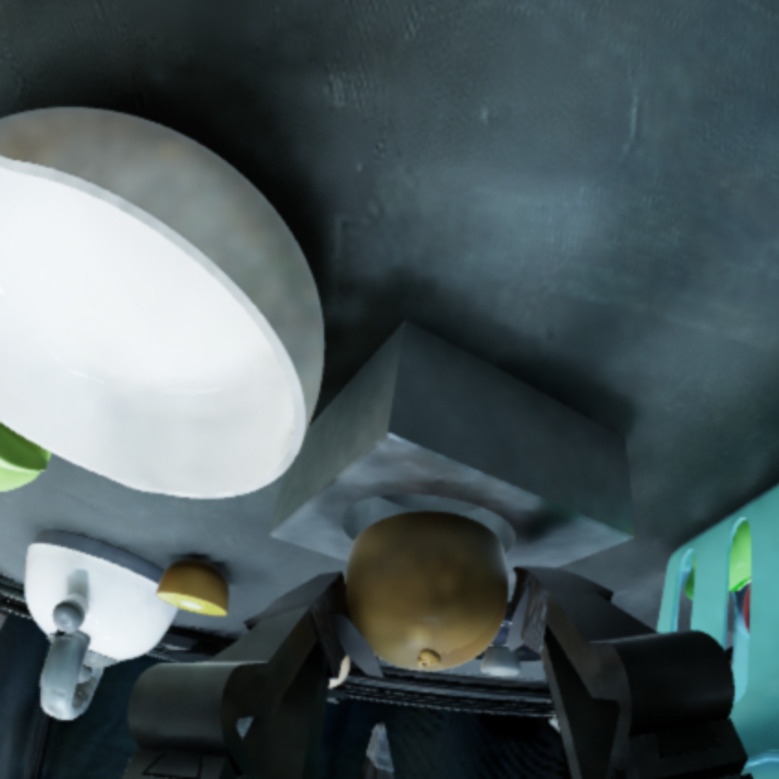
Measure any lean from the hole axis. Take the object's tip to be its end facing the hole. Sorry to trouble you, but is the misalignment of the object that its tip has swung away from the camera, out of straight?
Yes
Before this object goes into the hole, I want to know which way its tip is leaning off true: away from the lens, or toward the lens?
Away from the lens
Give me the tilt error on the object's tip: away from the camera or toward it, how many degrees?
Away from the camera, 17°
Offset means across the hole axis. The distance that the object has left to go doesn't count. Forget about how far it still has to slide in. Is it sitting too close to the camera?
No
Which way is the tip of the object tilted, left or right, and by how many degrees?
Left, 7 degrees
